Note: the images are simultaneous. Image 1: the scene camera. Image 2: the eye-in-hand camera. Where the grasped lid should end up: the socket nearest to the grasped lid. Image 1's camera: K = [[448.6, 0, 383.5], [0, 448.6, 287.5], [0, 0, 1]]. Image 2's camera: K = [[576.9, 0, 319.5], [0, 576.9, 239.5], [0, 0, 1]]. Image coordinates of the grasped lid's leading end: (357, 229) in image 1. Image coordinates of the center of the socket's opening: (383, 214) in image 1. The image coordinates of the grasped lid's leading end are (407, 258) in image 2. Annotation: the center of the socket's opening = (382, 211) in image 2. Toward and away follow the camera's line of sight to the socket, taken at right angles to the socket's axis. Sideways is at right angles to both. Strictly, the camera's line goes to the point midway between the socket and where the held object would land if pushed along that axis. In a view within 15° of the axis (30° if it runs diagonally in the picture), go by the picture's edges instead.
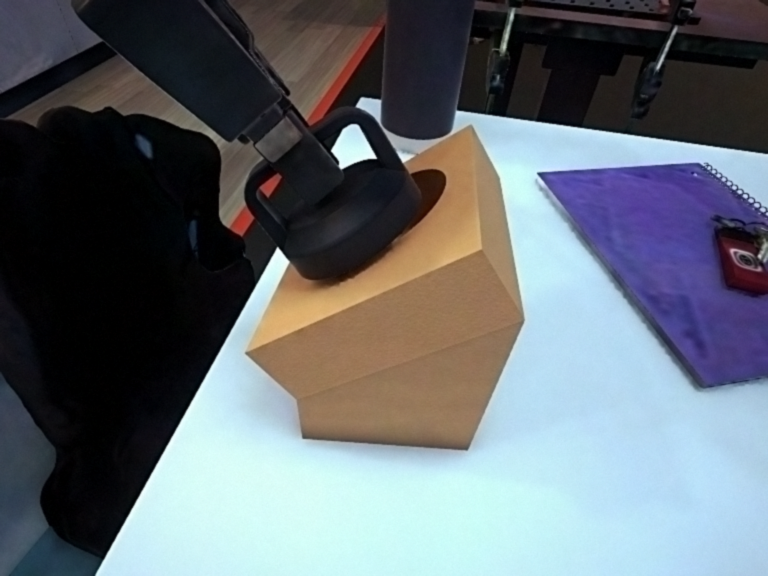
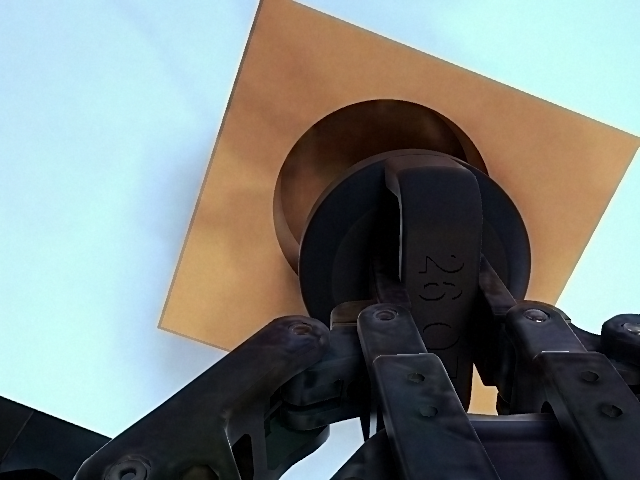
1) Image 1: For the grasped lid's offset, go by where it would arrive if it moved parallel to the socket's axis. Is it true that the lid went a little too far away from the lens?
No
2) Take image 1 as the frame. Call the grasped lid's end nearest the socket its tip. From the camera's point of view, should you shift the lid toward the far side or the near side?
The far side
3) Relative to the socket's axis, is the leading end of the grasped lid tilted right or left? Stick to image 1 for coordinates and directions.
left
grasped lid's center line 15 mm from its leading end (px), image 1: (341, 207)
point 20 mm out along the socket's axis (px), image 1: (362, 184)
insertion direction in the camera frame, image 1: [0.55, 0.69, 0.47]
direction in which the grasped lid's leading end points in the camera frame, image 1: [0.51, 0.70, 0.49]
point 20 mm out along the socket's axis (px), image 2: (387, 227)
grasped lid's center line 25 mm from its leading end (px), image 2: (420, 281)
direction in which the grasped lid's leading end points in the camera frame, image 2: [0.00, -0.25, 0.97]
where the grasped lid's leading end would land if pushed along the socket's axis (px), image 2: (406, 254)
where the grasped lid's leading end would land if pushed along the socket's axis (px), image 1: (362, 236)
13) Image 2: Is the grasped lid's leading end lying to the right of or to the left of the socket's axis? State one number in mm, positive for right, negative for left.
2.6
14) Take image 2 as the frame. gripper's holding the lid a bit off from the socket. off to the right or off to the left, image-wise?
to the right
